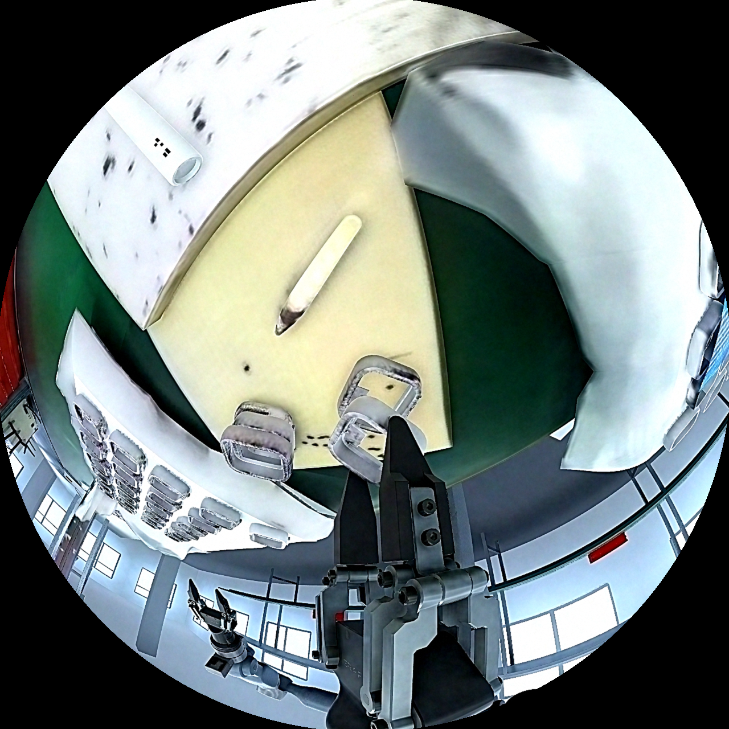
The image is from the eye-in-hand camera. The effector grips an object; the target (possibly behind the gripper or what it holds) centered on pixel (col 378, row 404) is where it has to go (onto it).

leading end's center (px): (377,439)
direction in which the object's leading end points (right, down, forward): [0.47, -0.46, 0.75]
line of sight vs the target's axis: 41°
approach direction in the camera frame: [0.02, -0.53, 0.84]
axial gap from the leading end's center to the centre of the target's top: 25.6 mm
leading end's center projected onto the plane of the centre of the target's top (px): (377,406)
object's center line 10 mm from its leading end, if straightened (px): (378,454)
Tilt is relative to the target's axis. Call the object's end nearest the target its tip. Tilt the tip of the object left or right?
Left
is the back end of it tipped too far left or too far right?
left
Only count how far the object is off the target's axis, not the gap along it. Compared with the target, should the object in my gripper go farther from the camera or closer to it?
It should go closer to the camera.
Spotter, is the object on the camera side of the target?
No
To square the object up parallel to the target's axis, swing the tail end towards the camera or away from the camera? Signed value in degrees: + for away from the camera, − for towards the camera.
3
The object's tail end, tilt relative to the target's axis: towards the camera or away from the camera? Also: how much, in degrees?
towards, 3°
